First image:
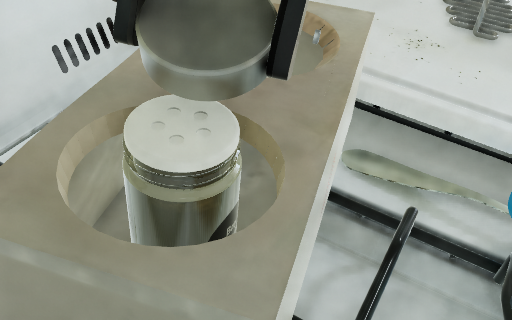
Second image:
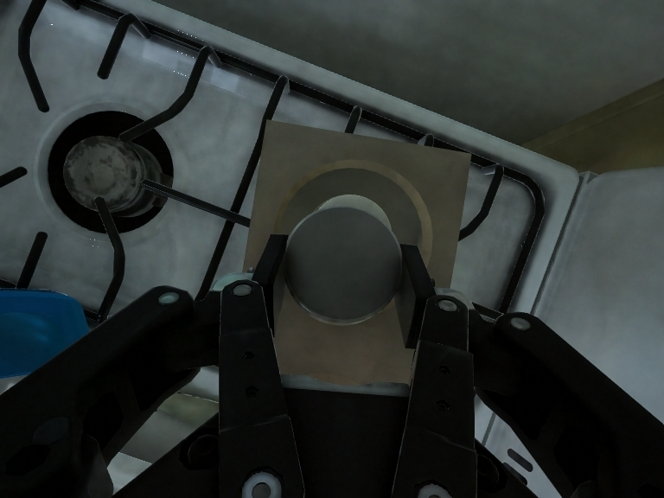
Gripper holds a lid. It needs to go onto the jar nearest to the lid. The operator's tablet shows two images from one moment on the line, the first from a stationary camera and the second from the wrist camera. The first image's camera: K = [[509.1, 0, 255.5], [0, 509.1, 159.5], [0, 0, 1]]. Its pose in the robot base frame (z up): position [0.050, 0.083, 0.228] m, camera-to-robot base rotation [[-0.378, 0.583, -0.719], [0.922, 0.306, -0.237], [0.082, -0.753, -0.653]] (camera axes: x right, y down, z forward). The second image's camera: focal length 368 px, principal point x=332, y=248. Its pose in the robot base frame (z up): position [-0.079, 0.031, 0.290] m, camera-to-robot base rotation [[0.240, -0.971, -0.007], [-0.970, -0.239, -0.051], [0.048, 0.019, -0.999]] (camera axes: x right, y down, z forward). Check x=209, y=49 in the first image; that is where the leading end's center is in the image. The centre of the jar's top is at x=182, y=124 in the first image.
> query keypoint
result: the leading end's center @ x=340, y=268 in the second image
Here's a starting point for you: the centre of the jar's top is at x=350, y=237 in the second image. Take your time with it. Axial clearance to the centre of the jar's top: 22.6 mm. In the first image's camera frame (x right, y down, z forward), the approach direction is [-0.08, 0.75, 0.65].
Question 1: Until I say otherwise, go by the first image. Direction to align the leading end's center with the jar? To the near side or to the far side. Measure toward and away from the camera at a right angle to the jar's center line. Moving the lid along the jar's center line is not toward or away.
Near side

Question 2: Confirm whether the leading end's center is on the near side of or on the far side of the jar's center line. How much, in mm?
Far side, 11.3 mm

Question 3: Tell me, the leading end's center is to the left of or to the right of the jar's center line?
Right

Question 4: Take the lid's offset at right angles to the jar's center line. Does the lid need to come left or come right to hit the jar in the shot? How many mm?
Left, 9.0 mm

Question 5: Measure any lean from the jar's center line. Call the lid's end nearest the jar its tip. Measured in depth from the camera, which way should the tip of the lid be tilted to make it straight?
Toward the camera

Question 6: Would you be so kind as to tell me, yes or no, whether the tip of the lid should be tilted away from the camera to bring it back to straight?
No

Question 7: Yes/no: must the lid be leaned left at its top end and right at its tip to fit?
no

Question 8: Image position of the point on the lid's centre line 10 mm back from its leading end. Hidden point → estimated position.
x=208, y=27

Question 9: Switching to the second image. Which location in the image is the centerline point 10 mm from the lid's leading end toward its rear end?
x=342, y=263

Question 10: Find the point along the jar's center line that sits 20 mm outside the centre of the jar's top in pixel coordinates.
x=355, y=236

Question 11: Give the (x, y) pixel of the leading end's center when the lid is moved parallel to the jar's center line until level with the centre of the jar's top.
x=337, y=265

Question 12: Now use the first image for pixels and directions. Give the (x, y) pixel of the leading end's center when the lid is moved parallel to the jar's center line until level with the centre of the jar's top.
x=208, y=105

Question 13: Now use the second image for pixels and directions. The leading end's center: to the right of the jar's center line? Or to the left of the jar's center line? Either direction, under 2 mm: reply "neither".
Left

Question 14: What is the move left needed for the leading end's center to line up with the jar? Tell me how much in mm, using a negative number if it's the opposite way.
-6.1
